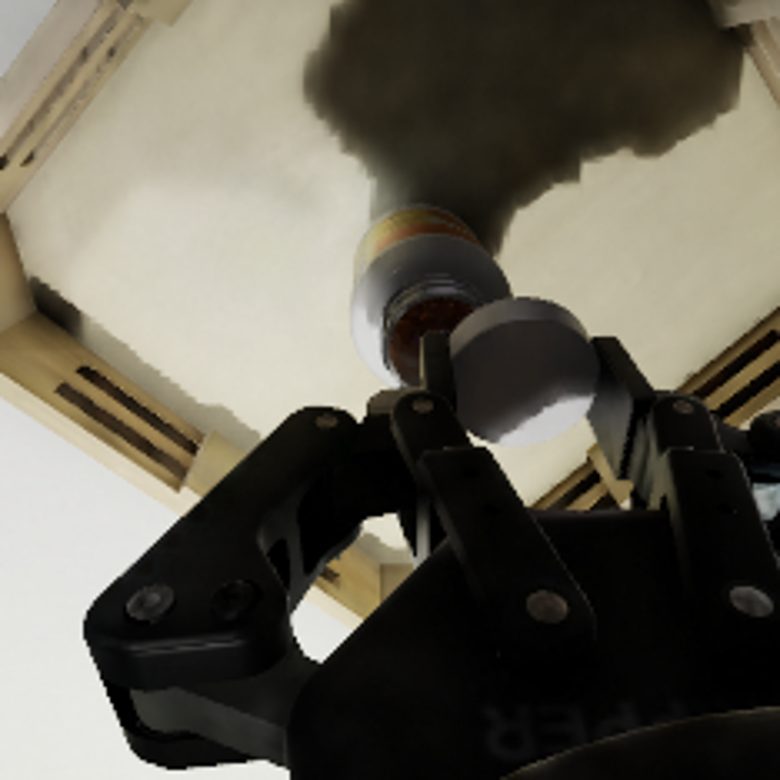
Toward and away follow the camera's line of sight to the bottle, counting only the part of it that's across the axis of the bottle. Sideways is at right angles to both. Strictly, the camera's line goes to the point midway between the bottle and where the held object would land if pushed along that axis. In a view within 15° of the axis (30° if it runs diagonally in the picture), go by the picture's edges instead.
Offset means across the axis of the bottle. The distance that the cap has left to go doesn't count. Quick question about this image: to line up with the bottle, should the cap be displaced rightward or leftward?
It should be displaced leftward.
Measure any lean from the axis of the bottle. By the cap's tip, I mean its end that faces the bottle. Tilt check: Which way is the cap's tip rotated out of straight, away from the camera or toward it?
The tip is rotated 9° toward the camera.
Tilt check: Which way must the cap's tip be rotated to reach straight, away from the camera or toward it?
The tip must be rotated 9° away from the camera.
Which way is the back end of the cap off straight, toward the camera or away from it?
Away from the camera, by 9°.
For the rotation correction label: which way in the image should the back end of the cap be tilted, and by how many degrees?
Right, 8°
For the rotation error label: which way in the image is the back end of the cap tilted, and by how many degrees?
Left, 8°
